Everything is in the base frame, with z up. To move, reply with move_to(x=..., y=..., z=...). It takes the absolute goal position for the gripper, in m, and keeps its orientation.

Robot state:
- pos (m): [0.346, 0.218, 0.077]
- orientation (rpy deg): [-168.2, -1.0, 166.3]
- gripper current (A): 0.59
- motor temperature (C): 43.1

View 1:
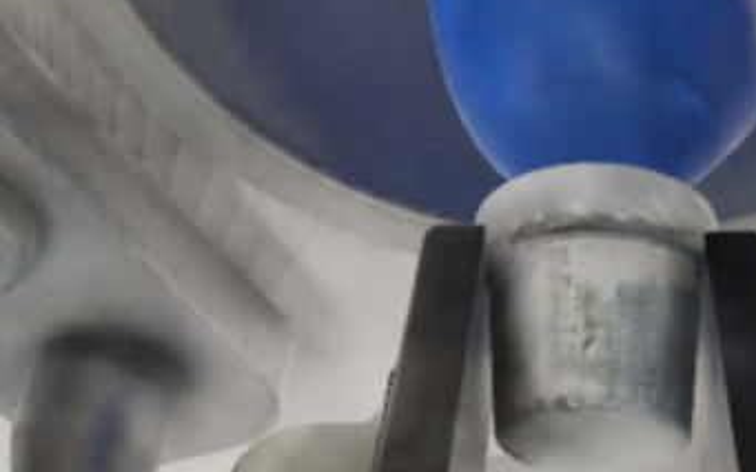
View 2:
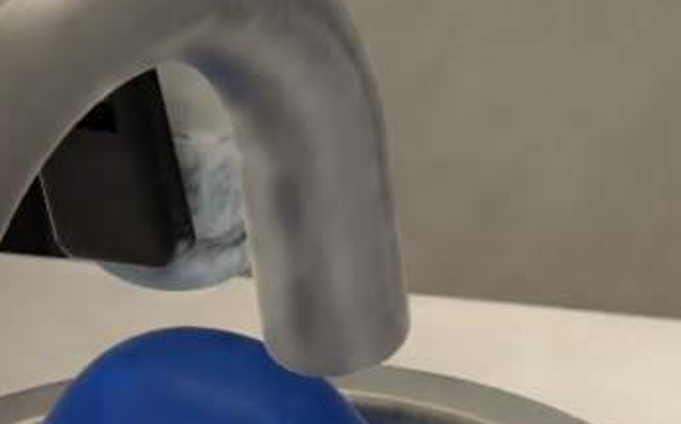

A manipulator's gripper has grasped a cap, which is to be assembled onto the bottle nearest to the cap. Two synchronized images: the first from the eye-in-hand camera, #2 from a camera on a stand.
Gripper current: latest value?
0.59 A
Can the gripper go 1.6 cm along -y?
move_to(x=0.346, y=0.202, z=0.077)
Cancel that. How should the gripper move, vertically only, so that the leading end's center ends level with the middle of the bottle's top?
move_to(x=0.346, y=0.218, z=0.060)
